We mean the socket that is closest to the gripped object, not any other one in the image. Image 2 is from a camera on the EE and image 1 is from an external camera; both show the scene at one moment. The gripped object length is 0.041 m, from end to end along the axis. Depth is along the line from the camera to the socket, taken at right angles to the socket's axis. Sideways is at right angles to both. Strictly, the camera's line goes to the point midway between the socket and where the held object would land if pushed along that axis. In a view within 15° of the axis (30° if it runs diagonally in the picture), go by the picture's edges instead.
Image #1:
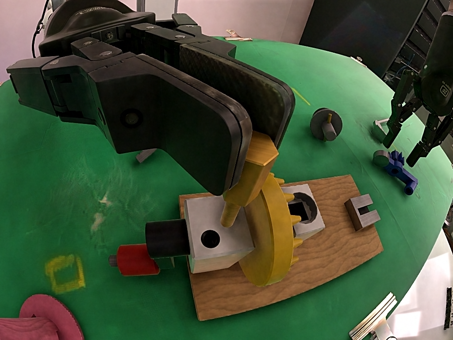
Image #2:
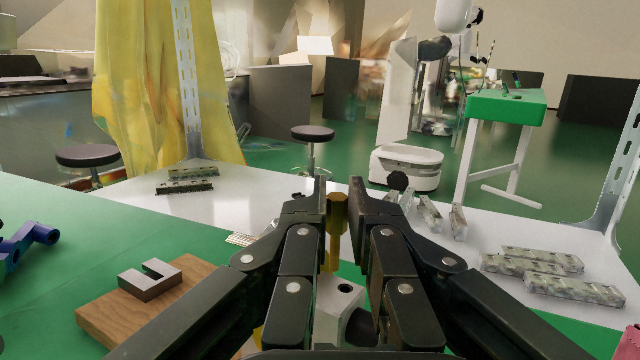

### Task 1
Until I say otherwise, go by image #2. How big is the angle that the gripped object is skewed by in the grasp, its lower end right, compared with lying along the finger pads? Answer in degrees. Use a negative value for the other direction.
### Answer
0

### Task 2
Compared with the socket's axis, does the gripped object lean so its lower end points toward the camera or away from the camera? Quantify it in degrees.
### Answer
Away, 3 deg

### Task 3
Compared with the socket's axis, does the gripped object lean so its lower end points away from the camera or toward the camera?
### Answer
Away
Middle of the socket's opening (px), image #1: (210, 238)
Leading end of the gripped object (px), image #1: (226, 222)
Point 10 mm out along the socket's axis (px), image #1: (213, 232)
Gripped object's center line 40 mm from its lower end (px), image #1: (253, 148)
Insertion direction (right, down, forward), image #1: [-0.17, 0.56, 0.81]
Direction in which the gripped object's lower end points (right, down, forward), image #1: [-0.15, 0.61, 0.78]
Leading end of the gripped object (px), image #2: (333, 269)
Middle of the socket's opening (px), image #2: (345, 288)
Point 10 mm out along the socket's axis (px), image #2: (346, 271)
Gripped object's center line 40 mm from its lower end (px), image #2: (337, 198)
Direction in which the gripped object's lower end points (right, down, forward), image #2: [-0.02, 0.92, 0.38]
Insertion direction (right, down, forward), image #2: [-0.05, 0.94, 0.33]
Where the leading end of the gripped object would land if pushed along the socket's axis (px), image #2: (332, 287)
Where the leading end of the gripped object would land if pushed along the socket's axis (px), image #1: (222, 230)
